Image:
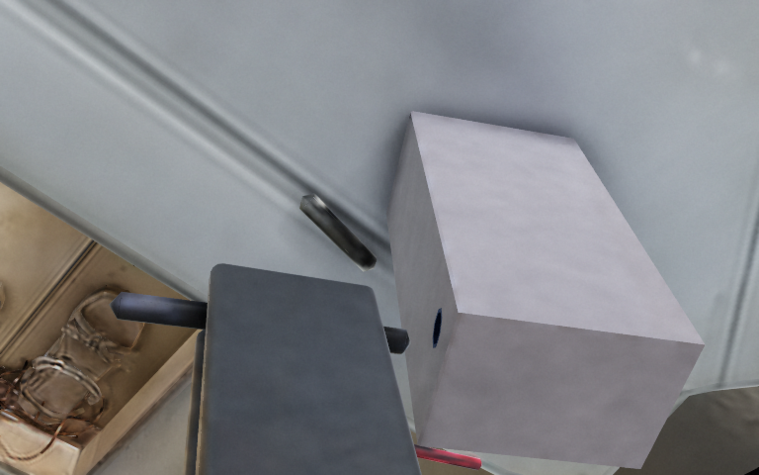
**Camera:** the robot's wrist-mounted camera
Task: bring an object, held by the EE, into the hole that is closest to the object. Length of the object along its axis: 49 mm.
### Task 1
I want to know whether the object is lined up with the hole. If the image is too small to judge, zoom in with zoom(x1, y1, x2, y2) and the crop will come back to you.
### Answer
zoom(340, 270, 480, 410)
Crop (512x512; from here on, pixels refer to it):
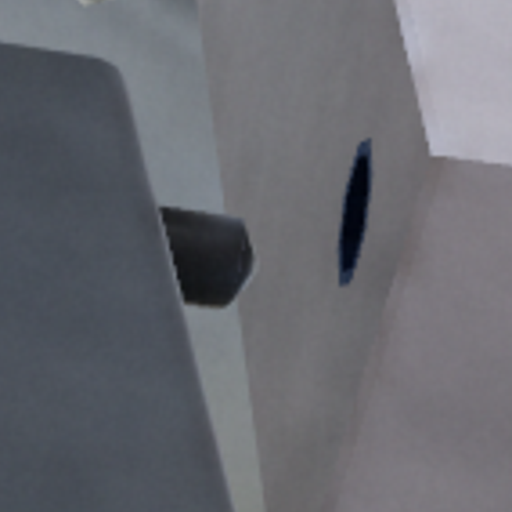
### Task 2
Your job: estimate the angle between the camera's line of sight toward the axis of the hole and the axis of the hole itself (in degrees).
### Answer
76°
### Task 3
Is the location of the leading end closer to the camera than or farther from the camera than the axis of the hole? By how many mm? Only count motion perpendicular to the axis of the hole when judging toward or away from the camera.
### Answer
Closer, 7.4 mm
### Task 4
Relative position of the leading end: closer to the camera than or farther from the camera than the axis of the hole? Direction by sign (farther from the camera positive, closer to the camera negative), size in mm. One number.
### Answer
-7.4
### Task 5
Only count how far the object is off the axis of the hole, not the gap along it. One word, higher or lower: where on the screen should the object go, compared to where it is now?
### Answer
higher
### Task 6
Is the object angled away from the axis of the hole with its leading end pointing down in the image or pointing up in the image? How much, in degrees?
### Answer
0°
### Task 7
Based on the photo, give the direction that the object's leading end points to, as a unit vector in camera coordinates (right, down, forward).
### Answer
[0.95, 0.16, 0.27]
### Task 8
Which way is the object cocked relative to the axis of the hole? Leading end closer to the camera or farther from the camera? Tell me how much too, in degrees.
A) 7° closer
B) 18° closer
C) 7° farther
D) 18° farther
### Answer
C
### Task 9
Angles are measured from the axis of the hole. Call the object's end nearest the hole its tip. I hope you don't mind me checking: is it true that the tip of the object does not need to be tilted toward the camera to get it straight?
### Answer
No
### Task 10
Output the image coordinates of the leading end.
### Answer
(262, 267)
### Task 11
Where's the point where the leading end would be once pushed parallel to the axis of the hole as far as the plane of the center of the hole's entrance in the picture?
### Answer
(385, 282)
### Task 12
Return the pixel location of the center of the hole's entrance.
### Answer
(354, 212)
